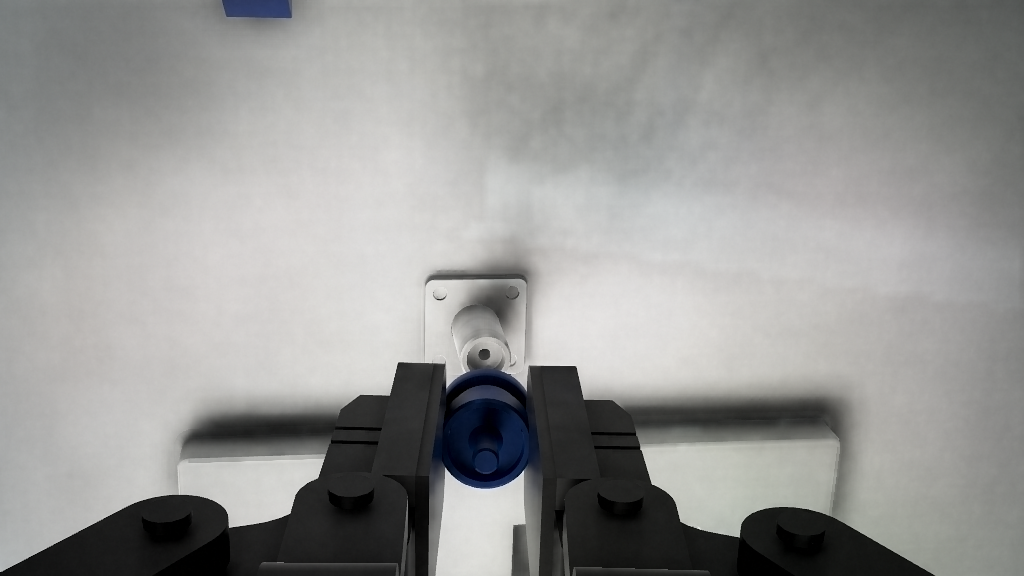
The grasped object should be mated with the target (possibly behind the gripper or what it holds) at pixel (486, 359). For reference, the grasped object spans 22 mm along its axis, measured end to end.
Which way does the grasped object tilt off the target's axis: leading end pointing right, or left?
right
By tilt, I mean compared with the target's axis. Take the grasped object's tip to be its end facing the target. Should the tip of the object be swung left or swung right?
It should be swung left.
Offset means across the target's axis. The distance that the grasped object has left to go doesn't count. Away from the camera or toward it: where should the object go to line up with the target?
Toward it
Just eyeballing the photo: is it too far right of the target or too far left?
It's too far left.
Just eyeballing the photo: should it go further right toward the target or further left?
It should go further right.
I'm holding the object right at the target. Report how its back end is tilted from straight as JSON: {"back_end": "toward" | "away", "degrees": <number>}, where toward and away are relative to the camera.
{"back_end": "toward", "degrees": 8.9}
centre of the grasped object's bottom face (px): (485,413)
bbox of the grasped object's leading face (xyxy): [438, 367, 532, 458]
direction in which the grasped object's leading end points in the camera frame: [-0.02, -0.19, 0.98]
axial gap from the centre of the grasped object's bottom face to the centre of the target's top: 14 mm
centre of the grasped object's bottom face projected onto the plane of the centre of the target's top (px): (475,378)
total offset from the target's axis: 4 mm
